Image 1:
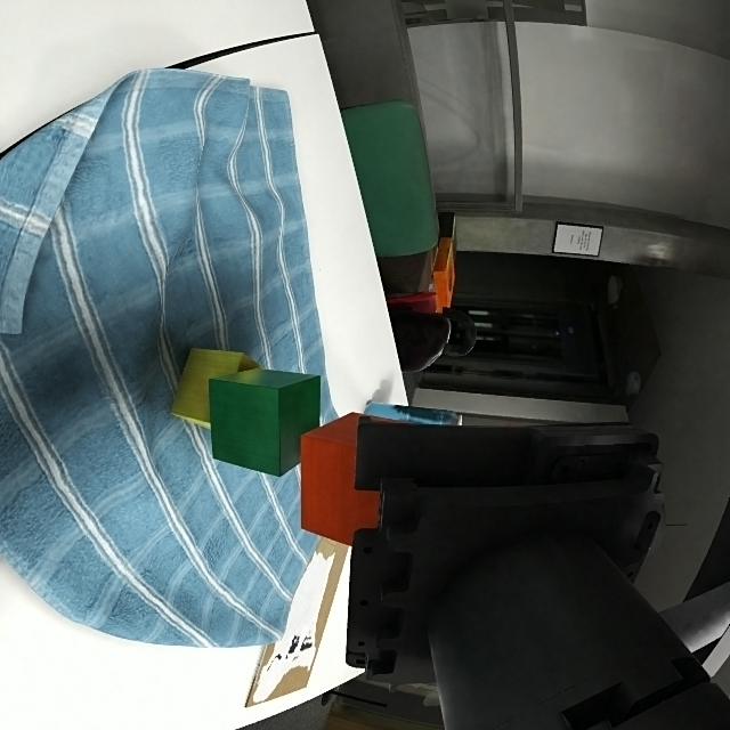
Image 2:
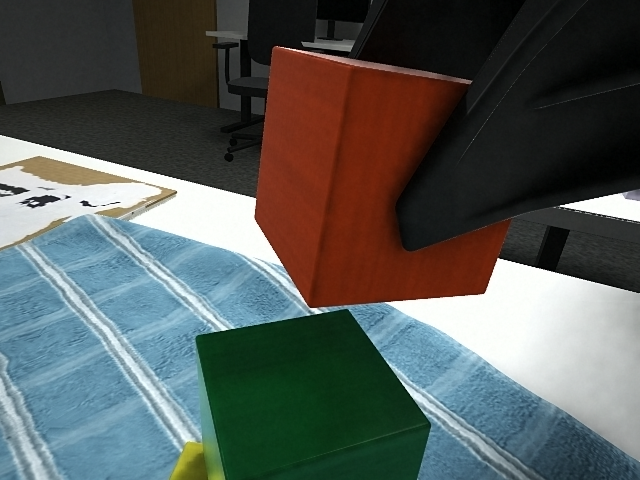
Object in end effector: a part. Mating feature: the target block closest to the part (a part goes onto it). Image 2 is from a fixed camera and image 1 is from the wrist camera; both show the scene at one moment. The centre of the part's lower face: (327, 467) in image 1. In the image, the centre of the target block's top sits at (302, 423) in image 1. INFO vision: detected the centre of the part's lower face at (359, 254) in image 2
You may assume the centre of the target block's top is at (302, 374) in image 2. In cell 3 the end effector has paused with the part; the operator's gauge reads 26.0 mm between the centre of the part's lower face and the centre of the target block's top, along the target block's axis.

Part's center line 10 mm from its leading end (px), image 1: (344, 472)
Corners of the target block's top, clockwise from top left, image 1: (278, 388), (321, 374), (320, 449), (280, 478)
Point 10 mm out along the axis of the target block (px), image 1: (317, 425)
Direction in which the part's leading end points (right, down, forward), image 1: [-0.90, -0.11, 0.42]
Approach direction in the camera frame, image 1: [-0.94, -0.08, 0.32]
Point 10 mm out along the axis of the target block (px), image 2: (304, 345)
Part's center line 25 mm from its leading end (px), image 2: (378, 169)
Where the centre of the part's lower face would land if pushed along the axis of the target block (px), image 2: (350, 327)
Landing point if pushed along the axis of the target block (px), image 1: (284, 458)

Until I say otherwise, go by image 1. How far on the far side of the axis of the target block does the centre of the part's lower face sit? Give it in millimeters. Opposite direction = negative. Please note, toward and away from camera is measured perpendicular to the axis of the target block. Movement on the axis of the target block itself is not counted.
-13.7

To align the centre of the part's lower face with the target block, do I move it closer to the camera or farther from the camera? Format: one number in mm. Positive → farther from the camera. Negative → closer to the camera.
13.7

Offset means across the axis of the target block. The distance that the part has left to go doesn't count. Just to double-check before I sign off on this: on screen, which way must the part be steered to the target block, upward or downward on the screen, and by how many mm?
Upward, 21.6 mm

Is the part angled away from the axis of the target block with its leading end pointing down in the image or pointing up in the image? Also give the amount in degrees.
4 degrees up

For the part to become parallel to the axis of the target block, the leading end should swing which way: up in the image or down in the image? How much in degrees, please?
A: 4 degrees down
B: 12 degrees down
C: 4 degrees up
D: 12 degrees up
A

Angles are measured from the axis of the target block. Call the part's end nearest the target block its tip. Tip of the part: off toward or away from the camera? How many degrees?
Away, 5°

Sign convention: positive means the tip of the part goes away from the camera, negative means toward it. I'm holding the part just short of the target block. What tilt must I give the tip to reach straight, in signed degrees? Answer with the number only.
-5

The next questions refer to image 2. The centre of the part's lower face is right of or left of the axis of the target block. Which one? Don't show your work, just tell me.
Right
